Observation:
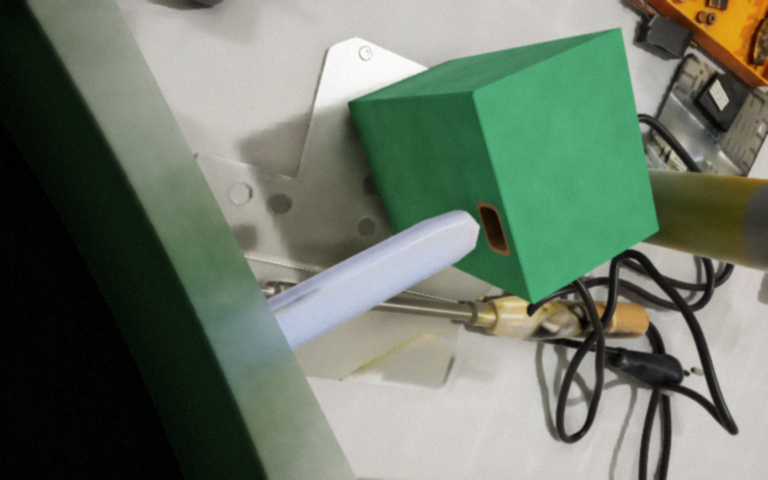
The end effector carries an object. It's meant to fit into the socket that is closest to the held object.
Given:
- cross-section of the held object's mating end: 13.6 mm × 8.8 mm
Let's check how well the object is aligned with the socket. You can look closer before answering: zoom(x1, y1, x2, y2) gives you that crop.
zoom(330, 100, 570, 340)
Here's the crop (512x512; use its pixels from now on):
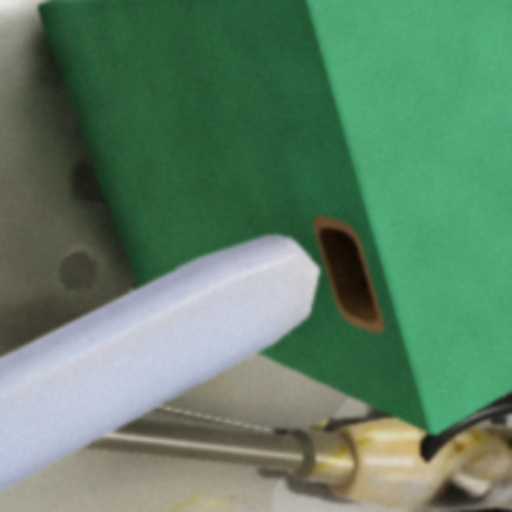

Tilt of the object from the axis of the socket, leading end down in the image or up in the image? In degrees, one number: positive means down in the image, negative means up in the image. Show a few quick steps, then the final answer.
Leading end at (307, 259)
30 mm back along its center line: (112, 363)
If it were straight, that would be at (111, 360)
The difference has a component of 2.7 px down in the image
At about 8.05 px/mm, that's 2.7 / 8.05 = 0.3 mm
Its back end leans asin(0.3 / 30) = 1° that way, so its leading end points up in the image
Answer: -1

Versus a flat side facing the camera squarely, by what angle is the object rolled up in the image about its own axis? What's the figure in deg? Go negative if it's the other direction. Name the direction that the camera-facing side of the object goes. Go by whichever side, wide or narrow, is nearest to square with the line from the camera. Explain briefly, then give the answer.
Across its leading end, its midline runs from (300, 238) to (314, 280)
Square to the camera, that would run from (296, 238) to (318, 280)
So it's rolled about 22° down in the image
Answer: -22

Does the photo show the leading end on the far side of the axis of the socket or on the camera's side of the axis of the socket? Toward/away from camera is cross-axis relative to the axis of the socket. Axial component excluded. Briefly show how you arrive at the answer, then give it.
Leading end at (307, 259), socket at (348, 274)
Gap along the axis ≈ 8.4 mm
Pushed straight in, it lands at (358, 233)
Its miss has a component of 28.7 px towards the camera
Scale that way ≈ 3.43 px/mm
Offset = 28.7 / 3.43 = 8.4 mm
Answer: Camera's side

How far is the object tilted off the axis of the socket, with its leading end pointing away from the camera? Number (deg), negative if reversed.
0

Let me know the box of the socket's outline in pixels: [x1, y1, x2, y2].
[320, 227, 376, 322]

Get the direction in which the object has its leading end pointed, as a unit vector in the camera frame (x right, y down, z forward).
[0.85, -0.44, 0.28]

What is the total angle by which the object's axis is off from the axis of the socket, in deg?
1
